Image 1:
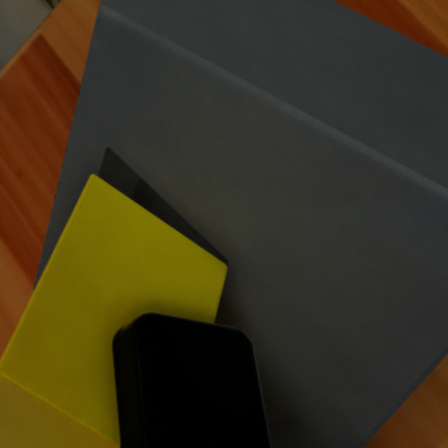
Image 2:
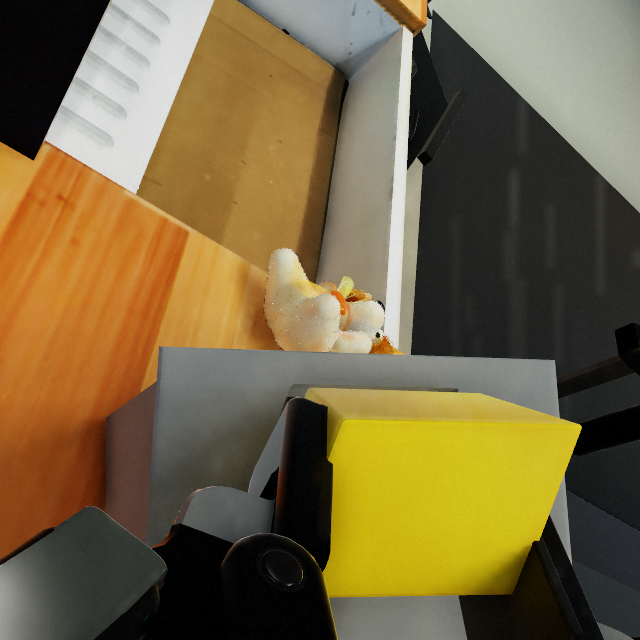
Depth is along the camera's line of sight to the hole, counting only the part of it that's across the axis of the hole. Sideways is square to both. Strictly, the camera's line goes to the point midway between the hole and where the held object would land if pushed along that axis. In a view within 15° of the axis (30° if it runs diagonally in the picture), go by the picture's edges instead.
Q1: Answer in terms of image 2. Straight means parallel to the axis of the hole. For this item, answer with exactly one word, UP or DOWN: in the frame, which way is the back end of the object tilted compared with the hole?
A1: DOWN
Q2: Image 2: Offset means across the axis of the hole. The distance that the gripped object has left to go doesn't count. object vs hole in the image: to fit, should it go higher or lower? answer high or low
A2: high
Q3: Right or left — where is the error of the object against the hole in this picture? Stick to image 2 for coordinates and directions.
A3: Right
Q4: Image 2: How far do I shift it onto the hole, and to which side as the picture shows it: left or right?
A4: 2 mm to the left
